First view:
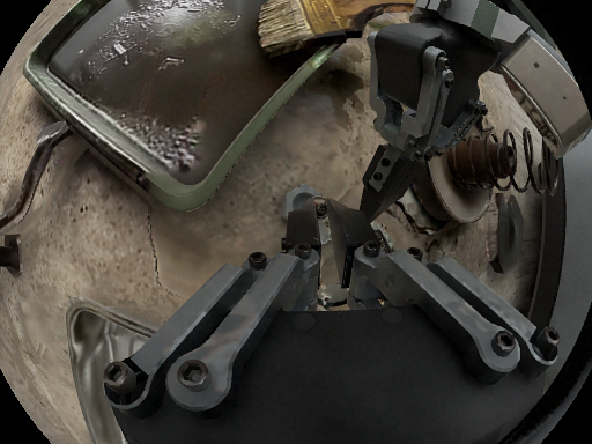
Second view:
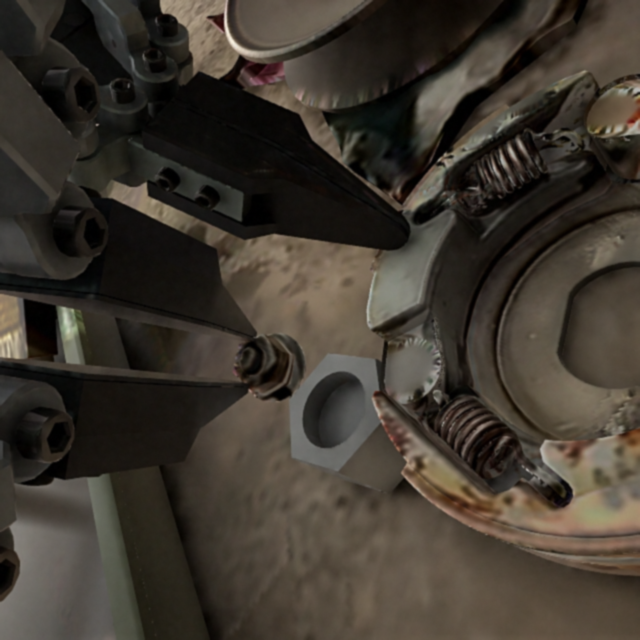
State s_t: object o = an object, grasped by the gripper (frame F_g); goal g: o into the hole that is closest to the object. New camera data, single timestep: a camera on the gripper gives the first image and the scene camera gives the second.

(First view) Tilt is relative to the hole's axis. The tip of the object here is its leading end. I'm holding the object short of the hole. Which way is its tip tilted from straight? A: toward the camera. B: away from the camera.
B
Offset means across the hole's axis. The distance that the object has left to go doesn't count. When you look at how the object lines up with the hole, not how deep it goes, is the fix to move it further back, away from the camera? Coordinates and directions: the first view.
No
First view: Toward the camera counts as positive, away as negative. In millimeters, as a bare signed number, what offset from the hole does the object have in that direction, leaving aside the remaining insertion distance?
-1.4
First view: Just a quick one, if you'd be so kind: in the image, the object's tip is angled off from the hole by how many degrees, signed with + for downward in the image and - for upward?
-17°
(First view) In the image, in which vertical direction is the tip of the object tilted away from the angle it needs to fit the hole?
Up
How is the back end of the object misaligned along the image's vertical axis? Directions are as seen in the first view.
Tilted down
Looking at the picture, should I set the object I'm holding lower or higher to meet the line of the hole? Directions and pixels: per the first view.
higher
